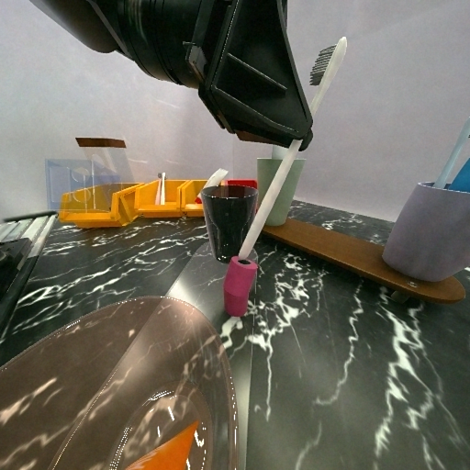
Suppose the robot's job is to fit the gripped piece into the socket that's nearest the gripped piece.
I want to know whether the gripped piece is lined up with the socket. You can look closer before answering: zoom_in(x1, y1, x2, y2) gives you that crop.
zoom_in(200, 190, 300, 290)
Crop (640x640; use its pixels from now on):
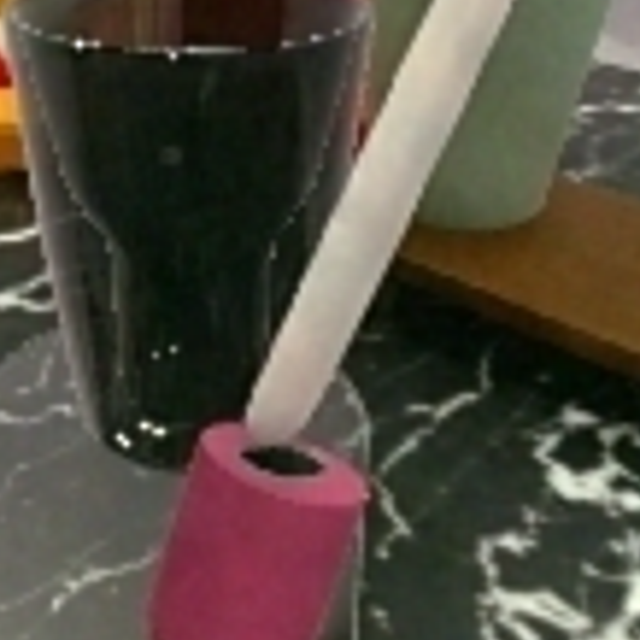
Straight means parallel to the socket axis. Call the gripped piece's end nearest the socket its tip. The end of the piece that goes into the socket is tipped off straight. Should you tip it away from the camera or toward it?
toward
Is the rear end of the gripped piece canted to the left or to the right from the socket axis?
right
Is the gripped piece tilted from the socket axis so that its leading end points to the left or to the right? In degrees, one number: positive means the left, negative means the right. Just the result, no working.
7
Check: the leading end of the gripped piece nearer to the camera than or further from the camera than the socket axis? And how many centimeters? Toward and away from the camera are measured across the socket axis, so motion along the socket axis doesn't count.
Unclear from this view: somewhere between 0.3 cm nearer and 1.0 cm further. A closer look or another angle would help.
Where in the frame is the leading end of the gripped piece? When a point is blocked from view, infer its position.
(265, 440)
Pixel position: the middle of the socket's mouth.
(284, 461)
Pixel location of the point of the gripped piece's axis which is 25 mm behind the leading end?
(329, 306)
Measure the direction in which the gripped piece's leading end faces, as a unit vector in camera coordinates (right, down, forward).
[-0.38, 0.89, 0.25]
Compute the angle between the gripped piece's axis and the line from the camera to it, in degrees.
67
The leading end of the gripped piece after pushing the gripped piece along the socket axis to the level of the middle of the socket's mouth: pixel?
(261, 453)
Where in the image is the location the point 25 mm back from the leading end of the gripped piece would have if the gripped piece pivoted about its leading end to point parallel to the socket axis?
(312, 297)
